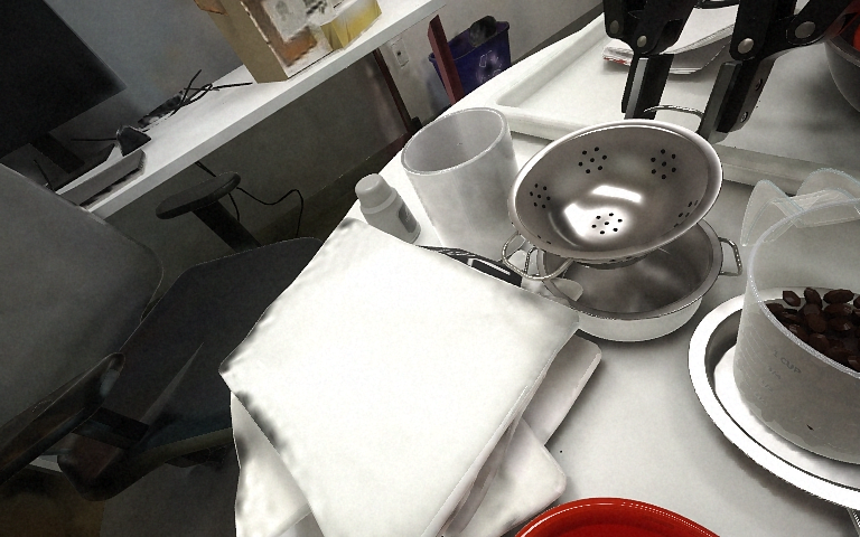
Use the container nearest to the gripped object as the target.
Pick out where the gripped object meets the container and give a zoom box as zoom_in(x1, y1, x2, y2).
zoom_in(450, 70, 760, 380)
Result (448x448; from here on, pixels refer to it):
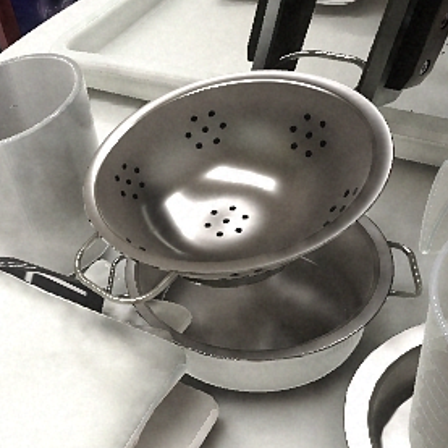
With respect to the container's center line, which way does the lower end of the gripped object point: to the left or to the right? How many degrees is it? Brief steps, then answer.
Lower end at (227, 232)
30 mm back along its center line: (220, 181)
If it were straight, that would be at (224, 176)
The difference has a component of 4.2 px to the left
At about 2.95 px/mm, that's 4.2 / 2.95 = 1.4 mm
Its top leans asin(1.4 / 30) = 3° that way, so its lower end points to the right
=> 3 degrees right
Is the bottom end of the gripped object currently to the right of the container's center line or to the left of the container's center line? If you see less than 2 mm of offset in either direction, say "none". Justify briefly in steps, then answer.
Lower end at (227, 232), container at (245, 260)
Gap along the axis ≈ 14.6 mm
Pushed straight in, it lands at (228, 255)
Its miss has a component of 16.6 px to the left
Scale that way ≈ 2.6 px/mm
Offset = 16.6 / 2.6 = 6.4 mm
=> Left
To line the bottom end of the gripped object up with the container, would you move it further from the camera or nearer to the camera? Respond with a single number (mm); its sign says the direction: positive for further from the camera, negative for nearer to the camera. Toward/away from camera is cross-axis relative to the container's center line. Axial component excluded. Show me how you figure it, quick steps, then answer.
Lower end at (227, 232), container at (245, 260)
Gap along the axis ≈ 14.6 mm
Pushed straight in, it lands at (228, 255)
Its miss has a component of 5.7 px further from the camera
Scale that way ≈ 1.72 px/mm
Offset = 5.7 / 1.72 = 3.3 mm
=> -3.3
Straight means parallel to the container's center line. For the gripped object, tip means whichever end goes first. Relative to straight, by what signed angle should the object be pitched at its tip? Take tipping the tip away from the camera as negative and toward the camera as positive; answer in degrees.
+5°
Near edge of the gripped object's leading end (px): (229, 288)
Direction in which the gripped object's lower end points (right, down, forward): [0.43, 0.56, 0.71]
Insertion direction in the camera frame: [0.36, 0.63, 0.68]
